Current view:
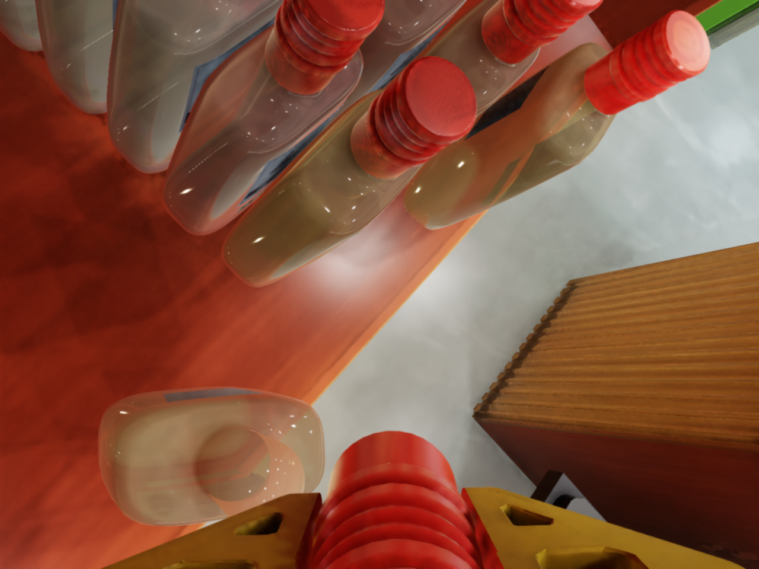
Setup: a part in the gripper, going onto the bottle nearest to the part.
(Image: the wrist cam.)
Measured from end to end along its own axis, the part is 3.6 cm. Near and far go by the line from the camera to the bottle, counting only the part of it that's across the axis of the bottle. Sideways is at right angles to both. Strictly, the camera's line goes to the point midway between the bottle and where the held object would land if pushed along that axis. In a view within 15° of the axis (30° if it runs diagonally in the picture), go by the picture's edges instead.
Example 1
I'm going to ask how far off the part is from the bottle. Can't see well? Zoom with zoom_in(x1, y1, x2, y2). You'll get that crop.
zoom_in(140, 149, 560, 569)
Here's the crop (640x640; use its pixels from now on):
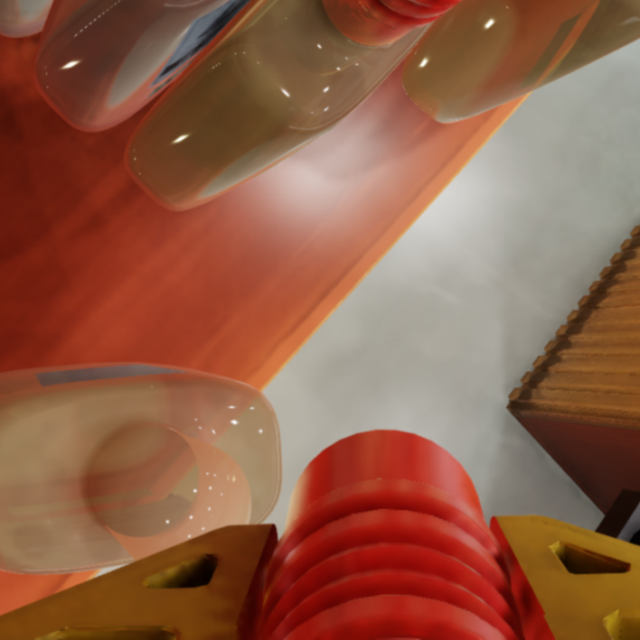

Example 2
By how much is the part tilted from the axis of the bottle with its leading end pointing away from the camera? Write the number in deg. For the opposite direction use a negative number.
+14

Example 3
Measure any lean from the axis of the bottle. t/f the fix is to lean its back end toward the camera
false

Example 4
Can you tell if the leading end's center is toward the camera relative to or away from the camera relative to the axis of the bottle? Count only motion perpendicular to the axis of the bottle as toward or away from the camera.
Away

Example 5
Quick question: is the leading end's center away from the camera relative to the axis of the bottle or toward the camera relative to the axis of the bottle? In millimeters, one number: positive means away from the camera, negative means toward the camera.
+9

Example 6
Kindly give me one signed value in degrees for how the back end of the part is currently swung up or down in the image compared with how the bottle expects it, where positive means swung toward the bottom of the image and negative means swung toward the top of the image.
+26°

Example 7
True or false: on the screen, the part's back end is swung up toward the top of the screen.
False

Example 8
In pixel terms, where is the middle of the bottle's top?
(187, 510)

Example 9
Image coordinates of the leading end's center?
(384, 519)

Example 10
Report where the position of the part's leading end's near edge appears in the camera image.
(304, 466)

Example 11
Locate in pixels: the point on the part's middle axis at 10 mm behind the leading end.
(386, 568)

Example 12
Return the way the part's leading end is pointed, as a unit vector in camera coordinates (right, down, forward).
[0.00, -0.14, 0.99]

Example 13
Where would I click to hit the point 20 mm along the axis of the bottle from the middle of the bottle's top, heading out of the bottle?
(228, 538)

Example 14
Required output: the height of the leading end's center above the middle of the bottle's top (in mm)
38

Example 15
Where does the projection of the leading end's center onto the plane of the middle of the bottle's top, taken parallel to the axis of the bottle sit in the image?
(271, 473)
